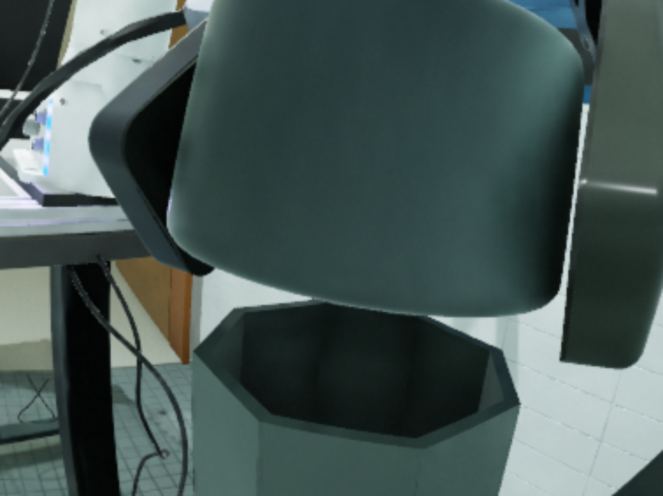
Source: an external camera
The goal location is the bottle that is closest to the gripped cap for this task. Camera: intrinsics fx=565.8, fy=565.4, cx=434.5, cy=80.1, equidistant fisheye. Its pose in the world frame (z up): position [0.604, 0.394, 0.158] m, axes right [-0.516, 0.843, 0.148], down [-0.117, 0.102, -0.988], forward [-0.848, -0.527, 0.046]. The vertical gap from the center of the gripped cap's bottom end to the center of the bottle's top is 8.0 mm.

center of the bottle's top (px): [362, 356]
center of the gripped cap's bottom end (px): [362, 278]
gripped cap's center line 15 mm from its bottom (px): [388, 120]
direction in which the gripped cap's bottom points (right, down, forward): [-0.16, 0.96, -0.22]
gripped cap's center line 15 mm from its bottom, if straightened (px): [384, 118]
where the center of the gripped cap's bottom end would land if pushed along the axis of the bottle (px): [352, 354]
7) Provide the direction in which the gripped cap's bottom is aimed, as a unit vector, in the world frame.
[0.15, 0.08, -0.99]
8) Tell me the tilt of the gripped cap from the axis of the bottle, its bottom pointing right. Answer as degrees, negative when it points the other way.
-1
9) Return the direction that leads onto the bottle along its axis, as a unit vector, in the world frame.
[0.00, 0.00, -1.00]
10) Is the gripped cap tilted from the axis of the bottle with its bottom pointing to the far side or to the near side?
near side
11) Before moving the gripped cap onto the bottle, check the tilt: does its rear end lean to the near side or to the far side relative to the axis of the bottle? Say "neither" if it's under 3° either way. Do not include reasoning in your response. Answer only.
far side
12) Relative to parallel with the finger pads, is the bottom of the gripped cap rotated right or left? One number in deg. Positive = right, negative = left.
-1
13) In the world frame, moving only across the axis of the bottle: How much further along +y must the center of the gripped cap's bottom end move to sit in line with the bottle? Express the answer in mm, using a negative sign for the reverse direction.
0.9
